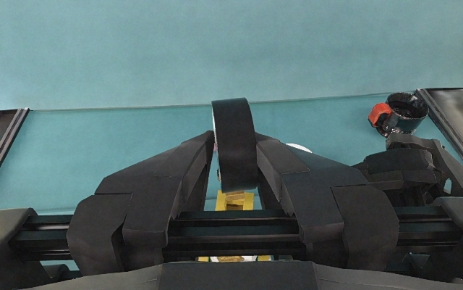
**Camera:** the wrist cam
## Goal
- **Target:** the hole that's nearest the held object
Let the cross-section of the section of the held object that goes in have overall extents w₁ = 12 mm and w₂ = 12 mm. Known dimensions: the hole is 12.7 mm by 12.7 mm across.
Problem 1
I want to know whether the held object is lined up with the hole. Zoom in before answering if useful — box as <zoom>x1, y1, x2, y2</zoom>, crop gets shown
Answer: <zoom>170, 140, 270, 240</zoom>
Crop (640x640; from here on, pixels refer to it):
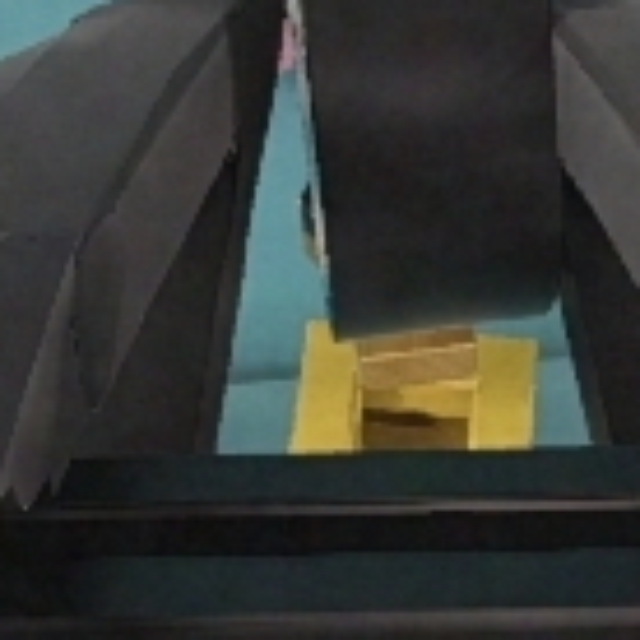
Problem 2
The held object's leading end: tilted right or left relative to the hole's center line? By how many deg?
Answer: 1 deg right
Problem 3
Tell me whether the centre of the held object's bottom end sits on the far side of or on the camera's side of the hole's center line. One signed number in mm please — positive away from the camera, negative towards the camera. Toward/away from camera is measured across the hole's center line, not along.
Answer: 4.0
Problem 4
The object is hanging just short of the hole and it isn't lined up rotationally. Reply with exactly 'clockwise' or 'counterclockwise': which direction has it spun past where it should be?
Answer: counterclockwise
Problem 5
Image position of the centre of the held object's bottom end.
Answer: (410, 344)
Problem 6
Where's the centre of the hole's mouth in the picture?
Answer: (411, 431)
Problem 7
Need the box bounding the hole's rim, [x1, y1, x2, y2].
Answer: [345, 373, 475, 492]
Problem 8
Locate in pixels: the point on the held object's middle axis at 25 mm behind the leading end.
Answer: (407, 208)
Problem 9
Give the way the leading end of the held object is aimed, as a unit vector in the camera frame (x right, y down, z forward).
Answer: [0.02, 0.65, 0.76]
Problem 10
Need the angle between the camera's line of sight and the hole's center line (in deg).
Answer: 27
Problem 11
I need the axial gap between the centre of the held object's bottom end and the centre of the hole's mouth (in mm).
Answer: 11.9
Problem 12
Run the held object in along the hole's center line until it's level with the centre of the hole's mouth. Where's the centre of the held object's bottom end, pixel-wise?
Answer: (409, 399)
